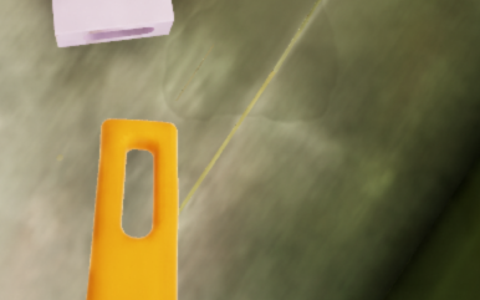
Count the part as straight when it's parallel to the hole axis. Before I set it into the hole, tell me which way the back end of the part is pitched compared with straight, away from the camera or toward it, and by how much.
Toward the camera by 31°
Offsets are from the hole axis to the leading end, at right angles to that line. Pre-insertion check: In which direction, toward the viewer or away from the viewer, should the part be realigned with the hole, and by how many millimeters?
Away from the viewer, 4 mm
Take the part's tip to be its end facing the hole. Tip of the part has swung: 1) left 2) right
2
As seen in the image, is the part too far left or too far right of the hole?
Too far right
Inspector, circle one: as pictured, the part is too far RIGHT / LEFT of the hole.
Right
